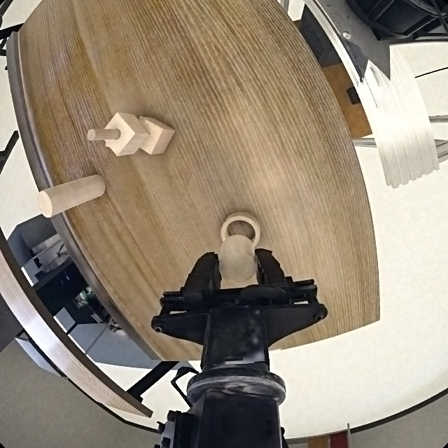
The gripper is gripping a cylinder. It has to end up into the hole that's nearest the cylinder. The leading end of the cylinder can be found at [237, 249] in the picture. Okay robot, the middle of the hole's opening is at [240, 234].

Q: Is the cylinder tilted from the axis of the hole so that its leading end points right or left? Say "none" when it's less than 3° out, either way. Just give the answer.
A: left
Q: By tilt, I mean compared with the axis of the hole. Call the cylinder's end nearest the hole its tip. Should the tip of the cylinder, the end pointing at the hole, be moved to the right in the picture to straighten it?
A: Yes
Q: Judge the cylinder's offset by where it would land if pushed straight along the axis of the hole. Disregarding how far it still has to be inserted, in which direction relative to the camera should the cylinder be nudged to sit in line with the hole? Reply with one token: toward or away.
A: away
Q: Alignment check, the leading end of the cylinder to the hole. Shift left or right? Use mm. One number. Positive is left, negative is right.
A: 1.5
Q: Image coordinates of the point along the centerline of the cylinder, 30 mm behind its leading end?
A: [237, 268]
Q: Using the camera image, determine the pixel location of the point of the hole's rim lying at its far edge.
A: [236, 248]
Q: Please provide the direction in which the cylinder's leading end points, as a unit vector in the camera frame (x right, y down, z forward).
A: [0.05, -0.36, 0.93]
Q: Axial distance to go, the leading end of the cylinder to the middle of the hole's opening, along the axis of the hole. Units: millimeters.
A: 36.8 mm
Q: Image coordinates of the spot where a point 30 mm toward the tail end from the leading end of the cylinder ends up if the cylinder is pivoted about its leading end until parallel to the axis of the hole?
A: [232, 267]
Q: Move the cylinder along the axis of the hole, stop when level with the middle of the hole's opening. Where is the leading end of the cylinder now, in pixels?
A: [242, 233]
